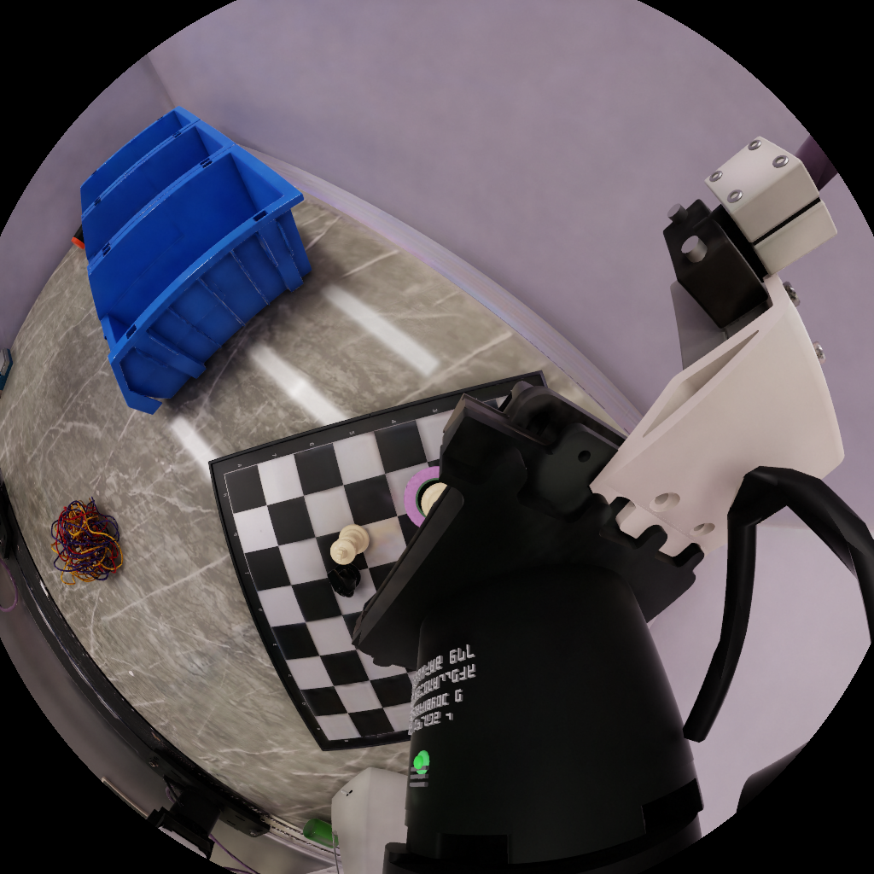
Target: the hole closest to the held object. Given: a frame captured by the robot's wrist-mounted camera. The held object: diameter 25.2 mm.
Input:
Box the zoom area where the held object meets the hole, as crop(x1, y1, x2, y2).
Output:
crop(370, 470, 470, 570)
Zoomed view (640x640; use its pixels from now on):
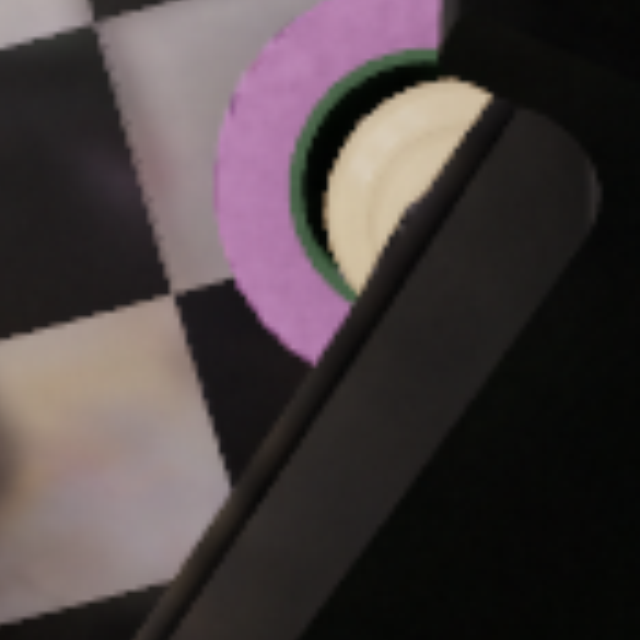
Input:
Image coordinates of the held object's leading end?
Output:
(452, 202)
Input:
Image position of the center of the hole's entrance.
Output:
(428, 187)
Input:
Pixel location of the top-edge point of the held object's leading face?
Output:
(456, 76)
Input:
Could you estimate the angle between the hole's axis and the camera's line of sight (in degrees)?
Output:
6
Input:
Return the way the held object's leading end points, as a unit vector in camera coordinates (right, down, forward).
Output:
[-0.17, -0.04, 0.98]
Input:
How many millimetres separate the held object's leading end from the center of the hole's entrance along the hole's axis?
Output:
Can't tell exactly when looking along the axis: probably 9 to 33 mm. A side view would help.
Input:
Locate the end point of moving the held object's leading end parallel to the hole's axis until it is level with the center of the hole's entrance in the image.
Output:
(431, 189)
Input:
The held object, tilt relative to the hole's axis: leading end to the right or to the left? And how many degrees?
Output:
Unclear from this view: probably between 46 deg left and 3 deg right. A closer look or another angle would help.
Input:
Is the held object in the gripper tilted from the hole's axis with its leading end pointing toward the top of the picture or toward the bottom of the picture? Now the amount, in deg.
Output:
Can't tell exactly from this view: probably between 22 deg up and 27 deg down. I'd look again from closer, or from another side.
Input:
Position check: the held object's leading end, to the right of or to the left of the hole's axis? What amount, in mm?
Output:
0.3 mm right
